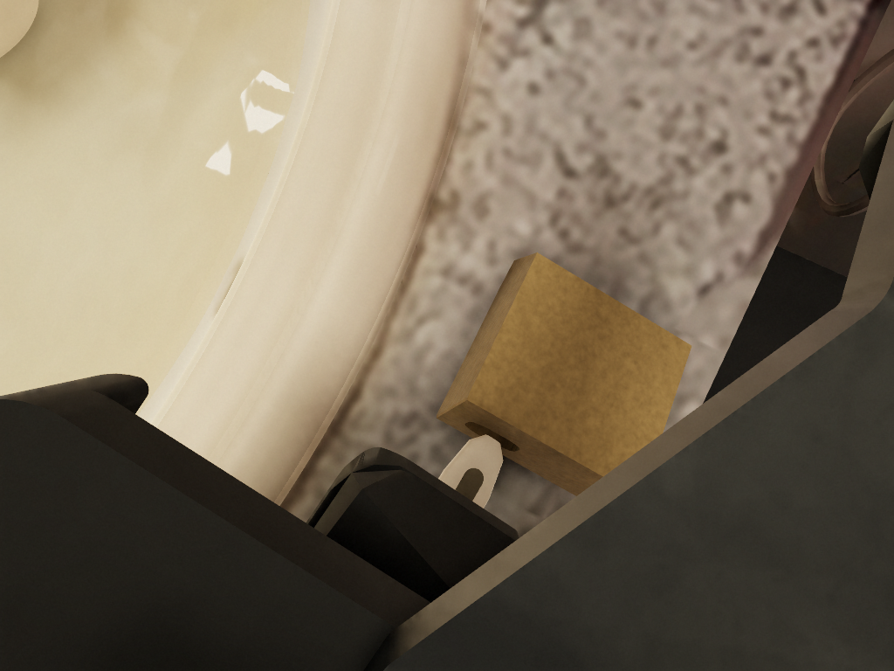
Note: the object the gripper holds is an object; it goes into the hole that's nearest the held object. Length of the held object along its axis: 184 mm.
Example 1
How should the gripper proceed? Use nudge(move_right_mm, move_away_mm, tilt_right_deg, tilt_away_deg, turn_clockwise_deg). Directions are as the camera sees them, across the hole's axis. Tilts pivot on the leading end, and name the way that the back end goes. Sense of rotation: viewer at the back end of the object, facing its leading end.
nudge(-0.4, 7.3, 6, -6, 0)
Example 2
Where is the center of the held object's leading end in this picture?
[492, 439]
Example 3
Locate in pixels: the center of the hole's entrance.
[492, 436]
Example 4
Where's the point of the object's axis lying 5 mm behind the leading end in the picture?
[481, 457]
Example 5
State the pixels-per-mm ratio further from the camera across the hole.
1.1
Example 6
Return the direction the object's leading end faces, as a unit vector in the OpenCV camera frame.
[0.52, -0.81, 0.26]
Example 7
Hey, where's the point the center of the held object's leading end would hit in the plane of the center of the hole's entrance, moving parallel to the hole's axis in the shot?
[496, 429]
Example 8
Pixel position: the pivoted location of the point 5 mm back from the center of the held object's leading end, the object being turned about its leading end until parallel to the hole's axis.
[484, 458]
